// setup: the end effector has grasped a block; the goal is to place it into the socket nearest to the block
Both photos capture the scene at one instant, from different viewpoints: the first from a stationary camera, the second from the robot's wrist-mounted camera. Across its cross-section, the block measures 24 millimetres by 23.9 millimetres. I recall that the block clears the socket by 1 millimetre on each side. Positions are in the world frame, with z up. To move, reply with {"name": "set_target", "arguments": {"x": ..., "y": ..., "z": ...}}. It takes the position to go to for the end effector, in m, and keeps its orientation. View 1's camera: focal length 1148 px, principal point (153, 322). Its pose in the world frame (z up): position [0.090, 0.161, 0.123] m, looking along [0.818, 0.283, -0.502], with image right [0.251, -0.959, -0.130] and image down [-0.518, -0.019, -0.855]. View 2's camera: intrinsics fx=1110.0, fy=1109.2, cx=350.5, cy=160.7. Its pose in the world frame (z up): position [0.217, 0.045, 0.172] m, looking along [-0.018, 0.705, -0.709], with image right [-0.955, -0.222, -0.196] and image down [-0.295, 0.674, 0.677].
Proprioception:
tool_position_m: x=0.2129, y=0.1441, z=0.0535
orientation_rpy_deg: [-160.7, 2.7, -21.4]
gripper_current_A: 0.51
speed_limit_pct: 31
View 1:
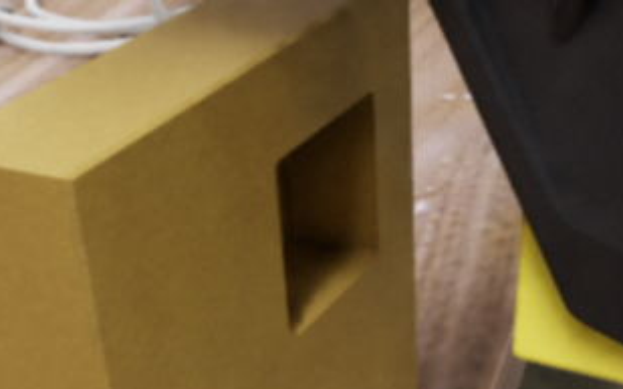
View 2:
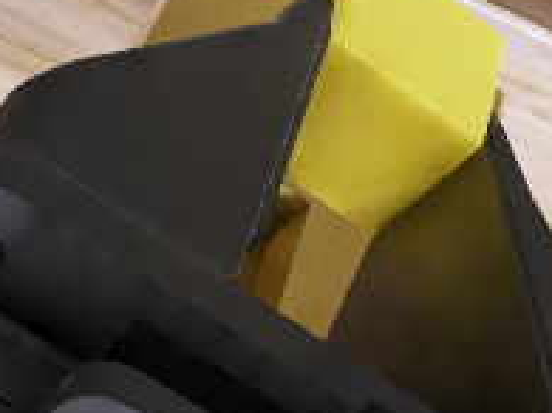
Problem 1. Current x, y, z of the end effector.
x=0.2129, y=0.1441, z=0.0535
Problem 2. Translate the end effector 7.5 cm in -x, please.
{"name": "set_target", "arguments": {"x": 0.1379, "y": 0.1441, "z": 0.0535}}
